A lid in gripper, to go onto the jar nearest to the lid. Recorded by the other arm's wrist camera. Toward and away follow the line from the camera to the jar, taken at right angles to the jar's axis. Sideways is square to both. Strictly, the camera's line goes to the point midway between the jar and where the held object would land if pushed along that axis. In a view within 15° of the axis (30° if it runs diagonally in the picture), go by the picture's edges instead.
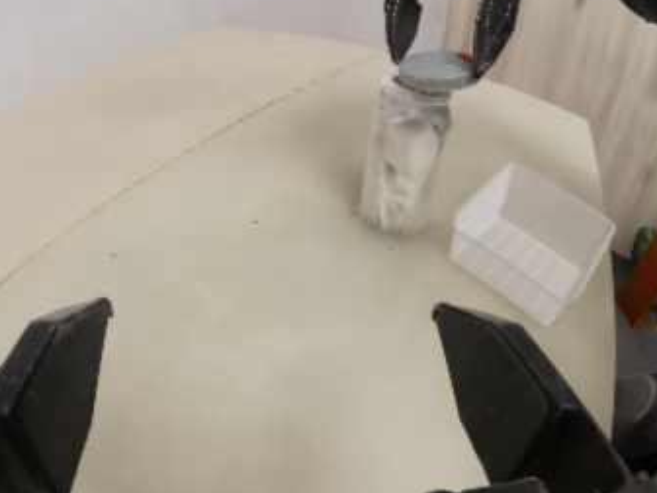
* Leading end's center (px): (440, 75)
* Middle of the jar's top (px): (417, 82)
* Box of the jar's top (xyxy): [383, 72, 451, 95]
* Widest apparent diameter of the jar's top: 69 px
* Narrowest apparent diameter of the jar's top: 17 px
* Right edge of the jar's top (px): (451, 91)
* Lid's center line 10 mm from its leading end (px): (438, 60)
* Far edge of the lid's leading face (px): (440, 61)
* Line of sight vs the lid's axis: 68.0°
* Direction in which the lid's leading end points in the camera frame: [0.29, 0.60, 0.74]
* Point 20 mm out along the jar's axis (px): (422, 53)
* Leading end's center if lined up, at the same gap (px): (420, 67)
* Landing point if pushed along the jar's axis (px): (437, 91)
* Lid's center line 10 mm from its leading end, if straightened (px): (443, 60)

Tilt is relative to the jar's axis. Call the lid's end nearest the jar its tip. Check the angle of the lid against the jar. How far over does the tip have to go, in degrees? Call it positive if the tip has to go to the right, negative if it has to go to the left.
-15.5°

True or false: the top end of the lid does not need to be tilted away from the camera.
False

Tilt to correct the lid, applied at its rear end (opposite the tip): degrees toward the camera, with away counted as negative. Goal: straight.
-8.5°

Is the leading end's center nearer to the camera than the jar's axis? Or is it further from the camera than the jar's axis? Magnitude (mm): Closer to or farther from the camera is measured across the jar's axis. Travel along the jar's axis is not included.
Can't tell exactly from this view: somewhere between 18.0 mm nearer and 3.0 mm further. A closer look or another angle would help.
